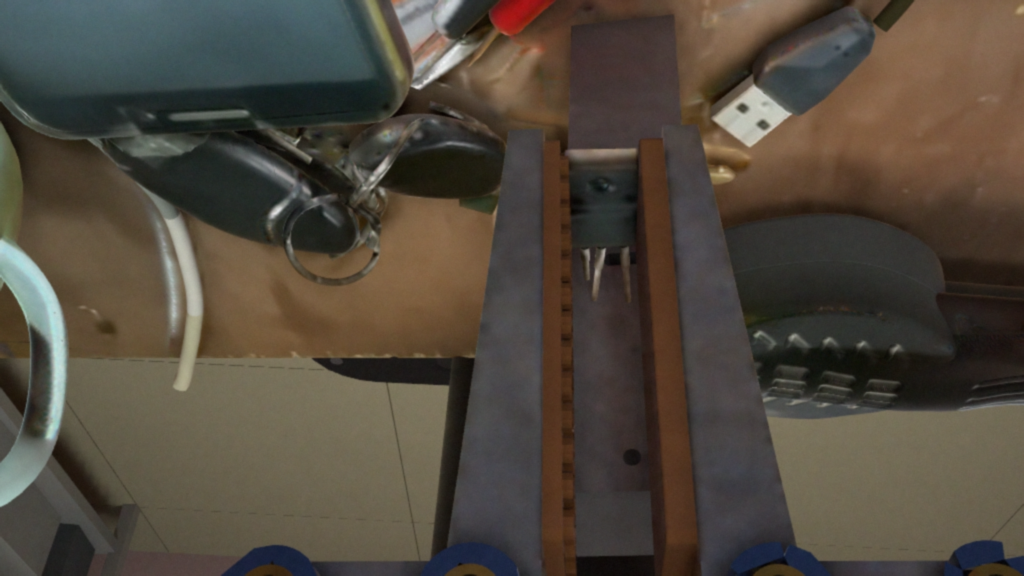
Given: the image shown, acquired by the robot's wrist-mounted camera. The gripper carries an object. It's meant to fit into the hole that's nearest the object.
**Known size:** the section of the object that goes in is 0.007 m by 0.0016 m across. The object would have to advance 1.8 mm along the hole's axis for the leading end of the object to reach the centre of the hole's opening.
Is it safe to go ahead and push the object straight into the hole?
Not yet. Shift the object 3.5 mm right and 9.2 mm farther from the camera. Then guide it straight in.

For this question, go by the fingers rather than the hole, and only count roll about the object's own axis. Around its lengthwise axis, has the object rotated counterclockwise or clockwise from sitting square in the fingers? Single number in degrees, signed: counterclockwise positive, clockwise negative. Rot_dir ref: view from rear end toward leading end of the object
-2.6

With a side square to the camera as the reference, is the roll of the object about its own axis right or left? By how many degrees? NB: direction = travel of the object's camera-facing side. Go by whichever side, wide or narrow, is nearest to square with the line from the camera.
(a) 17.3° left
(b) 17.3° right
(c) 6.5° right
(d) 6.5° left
d

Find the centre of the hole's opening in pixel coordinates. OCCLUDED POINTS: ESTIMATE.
(628, 258)

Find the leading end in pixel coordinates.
(611, 300)

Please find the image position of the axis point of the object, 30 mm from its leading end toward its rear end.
(594, 168)

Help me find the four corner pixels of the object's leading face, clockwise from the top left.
(592, 298), (630, 297), (630, 303), (592, 304)

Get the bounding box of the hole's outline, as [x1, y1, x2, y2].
[603, 251, 653, 265]

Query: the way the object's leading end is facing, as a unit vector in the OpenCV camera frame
[0.15, 0.58, 0.80]

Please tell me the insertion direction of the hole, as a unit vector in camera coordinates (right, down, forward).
[0.18, 0.60, 0.78]

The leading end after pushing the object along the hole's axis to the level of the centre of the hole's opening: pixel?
(612, 307)

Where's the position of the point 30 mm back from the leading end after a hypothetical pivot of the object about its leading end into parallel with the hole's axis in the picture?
(588, 163)

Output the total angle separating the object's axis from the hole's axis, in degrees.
2.4°
